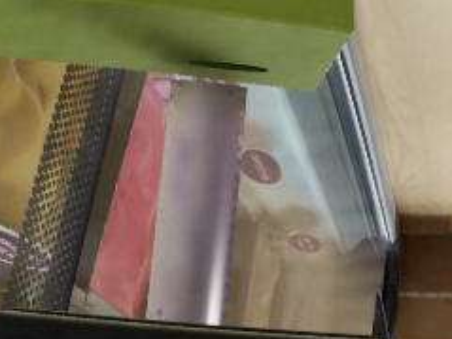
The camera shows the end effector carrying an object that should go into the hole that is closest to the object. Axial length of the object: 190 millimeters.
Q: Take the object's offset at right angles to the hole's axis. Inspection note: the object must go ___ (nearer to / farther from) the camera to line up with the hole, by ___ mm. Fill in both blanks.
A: Nearer to, 3.4 mm
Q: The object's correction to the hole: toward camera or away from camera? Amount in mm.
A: Toward camera, 3.4 mm.
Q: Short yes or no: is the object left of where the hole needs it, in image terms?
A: Yes
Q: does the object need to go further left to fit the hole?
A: no
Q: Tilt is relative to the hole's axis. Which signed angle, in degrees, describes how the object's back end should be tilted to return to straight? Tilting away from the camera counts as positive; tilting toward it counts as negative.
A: -5°
